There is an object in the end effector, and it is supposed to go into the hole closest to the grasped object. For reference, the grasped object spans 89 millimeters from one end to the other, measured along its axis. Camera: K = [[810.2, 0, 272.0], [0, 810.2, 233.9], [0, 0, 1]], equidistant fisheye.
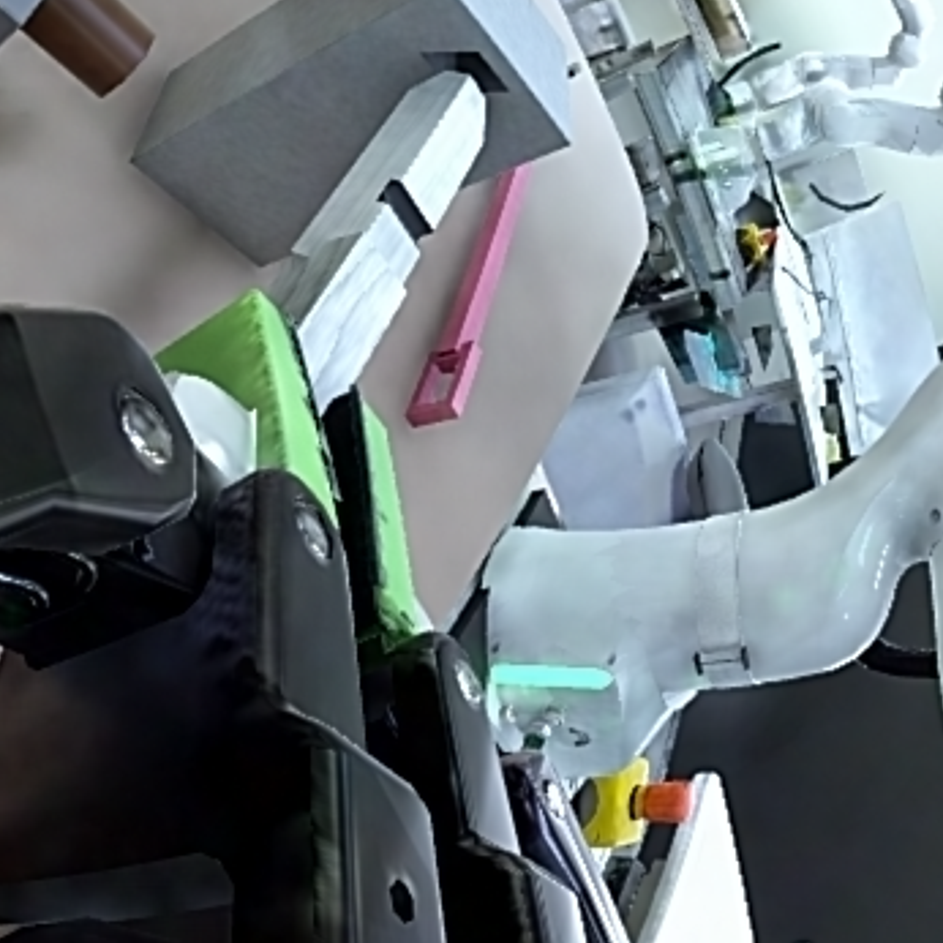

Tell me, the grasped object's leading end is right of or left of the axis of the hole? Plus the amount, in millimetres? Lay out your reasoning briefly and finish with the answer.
Leading end at (466, 85), hole at (465, 72)
Gap along the axis ≈ 3.4 mm
Pushed straight in, it lands at (466, 74)
Its miss has a component of 1.2 px right
Scale that way ≈ 4.96 px/mm
Offset = 1.2 / 4.96 = 0.2 mm
Answer: 0.2 mm right

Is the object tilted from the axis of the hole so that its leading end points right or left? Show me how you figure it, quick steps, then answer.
Leading end at (466, 85)
50 mm back along its center line: (361, 246)
If it were straight, that would be at (450, 292)
The difference has a component of 90.9 px left
At about 6.4 px/mm, that's 90.9 / 6.4 = 14.2 mm
Its back end leans asin(14.2 / 50) = 16° that way, so its leading end points right
Answer: right

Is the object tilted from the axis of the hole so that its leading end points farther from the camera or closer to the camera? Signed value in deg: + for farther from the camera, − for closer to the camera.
8

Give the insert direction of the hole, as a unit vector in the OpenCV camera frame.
[0.21, -0.77, 0.60]

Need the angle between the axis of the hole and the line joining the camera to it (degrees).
39

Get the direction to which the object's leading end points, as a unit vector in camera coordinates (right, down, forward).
[0.49, -0.63, 0.61]

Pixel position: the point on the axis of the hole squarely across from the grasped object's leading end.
(465, 83)
